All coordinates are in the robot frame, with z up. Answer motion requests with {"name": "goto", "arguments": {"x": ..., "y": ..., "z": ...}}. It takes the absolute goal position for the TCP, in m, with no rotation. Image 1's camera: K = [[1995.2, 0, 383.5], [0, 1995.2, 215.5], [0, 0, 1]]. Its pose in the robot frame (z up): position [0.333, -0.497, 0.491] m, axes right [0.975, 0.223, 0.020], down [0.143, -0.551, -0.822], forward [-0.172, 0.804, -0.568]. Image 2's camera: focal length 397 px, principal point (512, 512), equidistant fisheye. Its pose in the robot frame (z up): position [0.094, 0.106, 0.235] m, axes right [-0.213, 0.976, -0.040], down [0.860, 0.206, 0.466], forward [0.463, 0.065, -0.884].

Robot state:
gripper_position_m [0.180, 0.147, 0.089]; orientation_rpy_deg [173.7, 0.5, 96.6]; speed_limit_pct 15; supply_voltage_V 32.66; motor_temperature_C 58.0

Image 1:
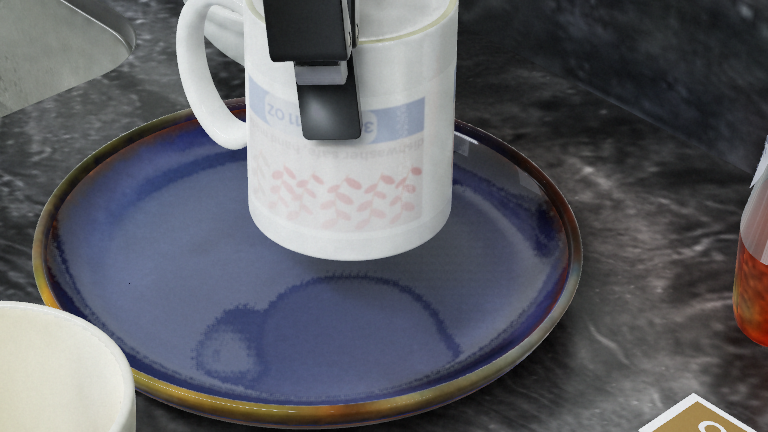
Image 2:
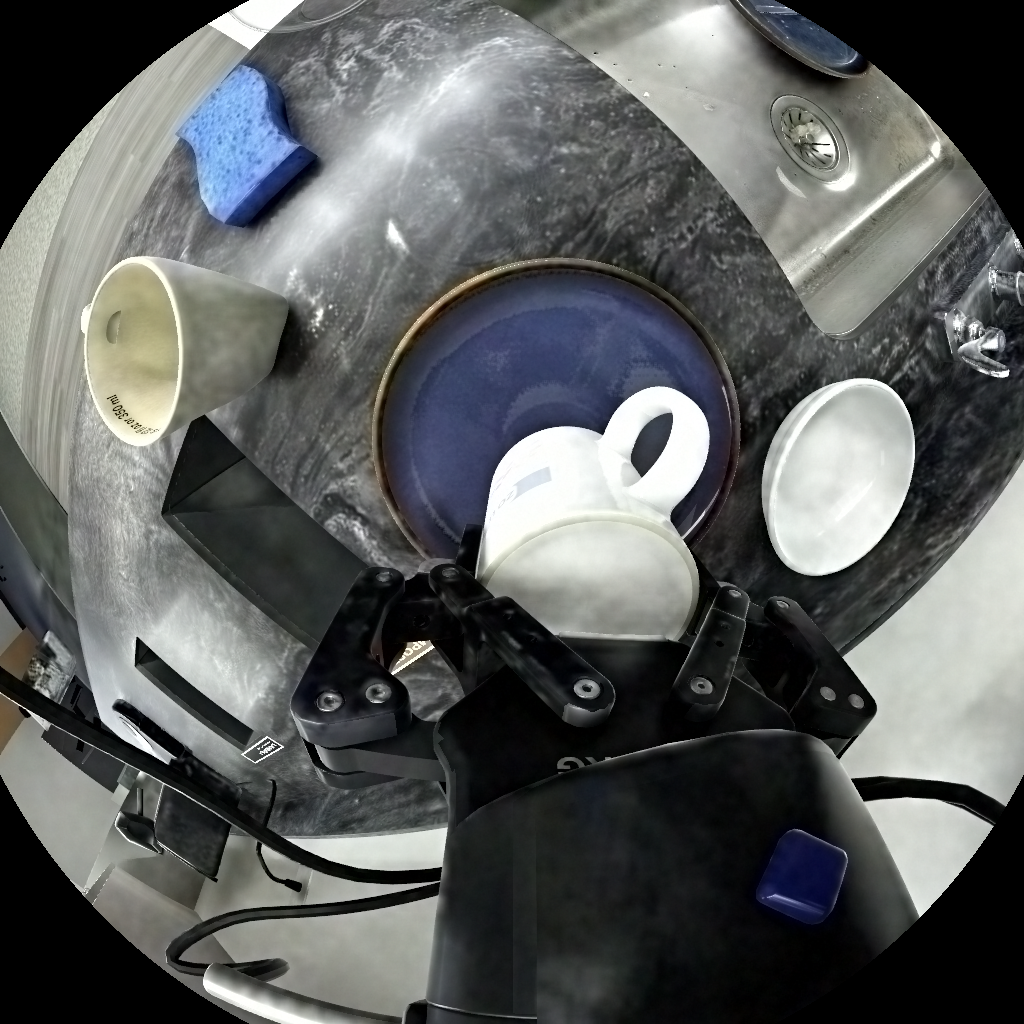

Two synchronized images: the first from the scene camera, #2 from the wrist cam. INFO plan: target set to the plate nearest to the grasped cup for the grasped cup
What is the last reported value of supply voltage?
32.66 V
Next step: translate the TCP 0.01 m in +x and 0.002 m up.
{"name": "goto", "arguments": {"x": 0.190, "y": 0.147, "z": 0.091}}
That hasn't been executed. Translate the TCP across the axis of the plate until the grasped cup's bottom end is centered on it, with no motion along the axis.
{"name": "goto", "arguments": {"x": 0.164, "y": 0.142, "z": 0.089}}
